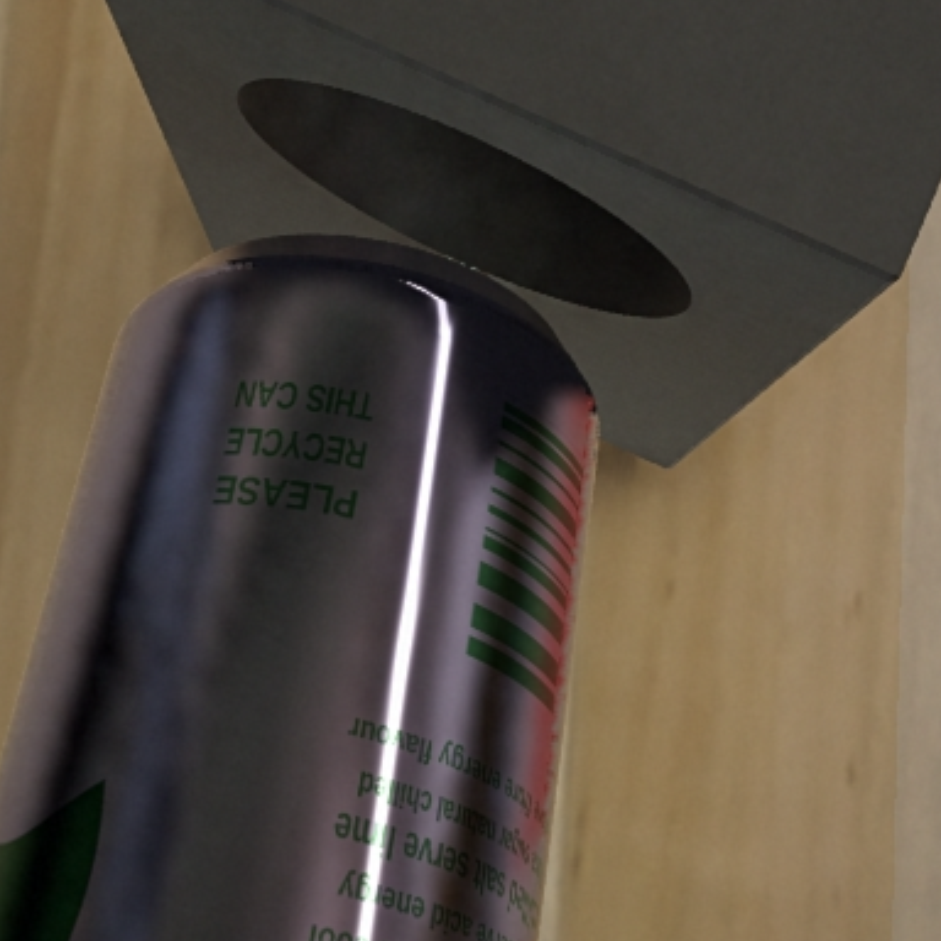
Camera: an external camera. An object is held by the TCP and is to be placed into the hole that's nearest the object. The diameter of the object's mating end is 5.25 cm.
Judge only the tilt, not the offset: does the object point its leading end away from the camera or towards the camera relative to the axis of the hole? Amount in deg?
22° away
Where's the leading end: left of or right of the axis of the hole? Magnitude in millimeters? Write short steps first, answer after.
Leading end at (367, 347), hole at (462, 205)
Gap along the axis ≈ 18.7 mm
Pushed straight in, it lands at (439, 196)
Its miss has a component of 25.6 px left
Scale that way ≈ 9.07 px/mm
Offset = 25.6 / 9.07 = 2.8 mm
So: 2.8 mm left
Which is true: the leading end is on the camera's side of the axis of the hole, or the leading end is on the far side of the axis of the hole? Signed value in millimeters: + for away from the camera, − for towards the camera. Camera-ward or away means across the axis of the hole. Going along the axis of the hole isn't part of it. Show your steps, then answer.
Leading end at (367, 347), hole at (462, 205)
Gap along the axis ≈ 18.7 mm
Pushed straight in, it lands at (439, 196)
Its miss has a component of 1.6 px away from the camera
Scale that way ≈ 2.14 px/mm
Offset = 1.6 / 2.14 = 0.7 mm
So: 0.7
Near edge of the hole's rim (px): (493, 145)
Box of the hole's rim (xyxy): [238, 79, 689, 317]
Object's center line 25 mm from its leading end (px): (326, 554)
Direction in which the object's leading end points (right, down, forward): [0.13, -0.85, 0.51]
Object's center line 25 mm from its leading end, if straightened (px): (269, 557)
